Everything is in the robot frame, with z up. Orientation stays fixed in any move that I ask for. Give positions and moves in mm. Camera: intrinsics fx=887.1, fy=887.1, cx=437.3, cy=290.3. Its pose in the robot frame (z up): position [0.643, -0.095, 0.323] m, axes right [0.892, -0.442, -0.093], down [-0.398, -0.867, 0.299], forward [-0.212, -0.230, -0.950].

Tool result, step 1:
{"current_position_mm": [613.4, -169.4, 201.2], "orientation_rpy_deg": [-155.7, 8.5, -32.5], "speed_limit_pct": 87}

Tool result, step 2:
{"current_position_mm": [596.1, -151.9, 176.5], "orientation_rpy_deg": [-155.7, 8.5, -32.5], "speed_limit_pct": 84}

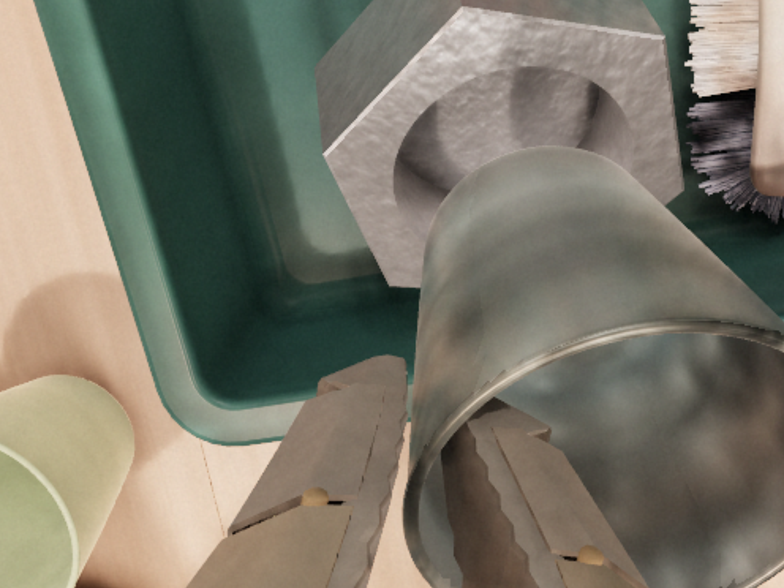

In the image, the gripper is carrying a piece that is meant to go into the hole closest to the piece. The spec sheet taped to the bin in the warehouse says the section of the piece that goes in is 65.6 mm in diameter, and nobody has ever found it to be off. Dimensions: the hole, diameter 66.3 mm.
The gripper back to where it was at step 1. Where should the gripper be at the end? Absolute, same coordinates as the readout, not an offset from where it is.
[613.4, -169.4, 201.2]
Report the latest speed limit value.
84%
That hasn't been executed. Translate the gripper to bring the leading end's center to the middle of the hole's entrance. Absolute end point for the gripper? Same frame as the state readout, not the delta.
[595.7, -138.5, 148.0]
